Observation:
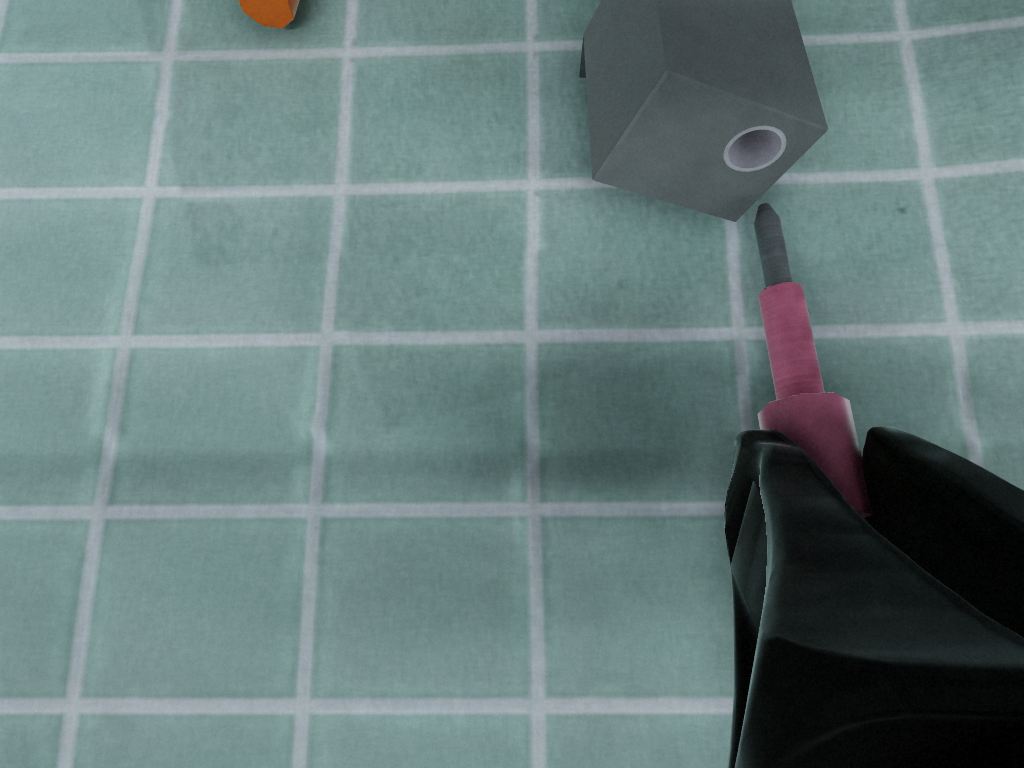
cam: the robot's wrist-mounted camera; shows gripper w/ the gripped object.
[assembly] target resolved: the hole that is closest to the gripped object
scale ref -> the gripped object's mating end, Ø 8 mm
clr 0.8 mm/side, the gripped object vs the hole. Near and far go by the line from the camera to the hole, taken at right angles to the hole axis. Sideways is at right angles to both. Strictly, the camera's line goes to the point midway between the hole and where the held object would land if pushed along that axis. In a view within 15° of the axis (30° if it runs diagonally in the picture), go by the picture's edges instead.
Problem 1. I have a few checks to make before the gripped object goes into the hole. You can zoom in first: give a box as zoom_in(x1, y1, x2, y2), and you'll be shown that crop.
zoom_in(600, 90, 880, 370)
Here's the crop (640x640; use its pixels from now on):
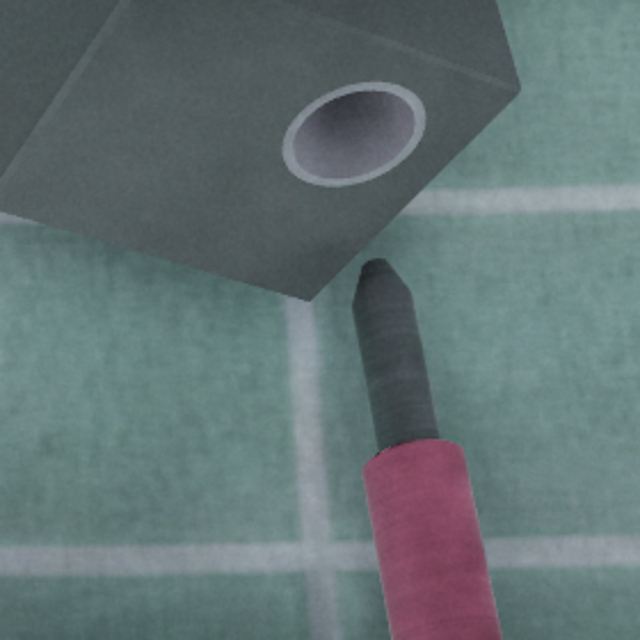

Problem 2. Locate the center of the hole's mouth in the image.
[353, 136]

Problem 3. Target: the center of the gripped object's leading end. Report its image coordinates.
[374, 263]

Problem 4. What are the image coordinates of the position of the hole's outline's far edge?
[361, 175]

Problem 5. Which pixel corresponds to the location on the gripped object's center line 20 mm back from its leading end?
[413, 468]

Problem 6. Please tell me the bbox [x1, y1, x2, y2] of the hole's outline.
[292, 90, 414, 179]

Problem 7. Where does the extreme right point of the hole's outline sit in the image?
[414, 117]

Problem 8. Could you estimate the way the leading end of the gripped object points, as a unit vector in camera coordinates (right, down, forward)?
[-0.03, -0.94, 0.35]

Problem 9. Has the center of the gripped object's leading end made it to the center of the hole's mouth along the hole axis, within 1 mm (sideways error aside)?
no

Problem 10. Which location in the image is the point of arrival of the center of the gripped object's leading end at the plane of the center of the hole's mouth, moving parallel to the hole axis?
[364, 216]

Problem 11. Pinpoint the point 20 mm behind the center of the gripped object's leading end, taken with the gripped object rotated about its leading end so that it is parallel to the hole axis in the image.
[414, 453]

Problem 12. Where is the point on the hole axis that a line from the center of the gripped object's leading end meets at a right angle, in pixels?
[363, 184]

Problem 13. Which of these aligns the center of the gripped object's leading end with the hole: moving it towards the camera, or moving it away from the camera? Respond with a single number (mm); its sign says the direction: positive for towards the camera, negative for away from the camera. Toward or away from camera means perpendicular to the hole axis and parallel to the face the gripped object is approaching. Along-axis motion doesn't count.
10.0

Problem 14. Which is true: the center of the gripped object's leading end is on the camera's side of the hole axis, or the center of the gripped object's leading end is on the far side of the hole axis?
far side

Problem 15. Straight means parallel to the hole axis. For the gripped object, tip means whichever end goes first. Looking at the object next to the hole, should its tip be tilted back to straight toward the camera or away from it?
Its tip should be tilted back away from the camera.

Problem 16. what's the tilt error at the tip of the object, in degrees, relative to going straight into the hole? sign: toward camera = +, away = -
+7°
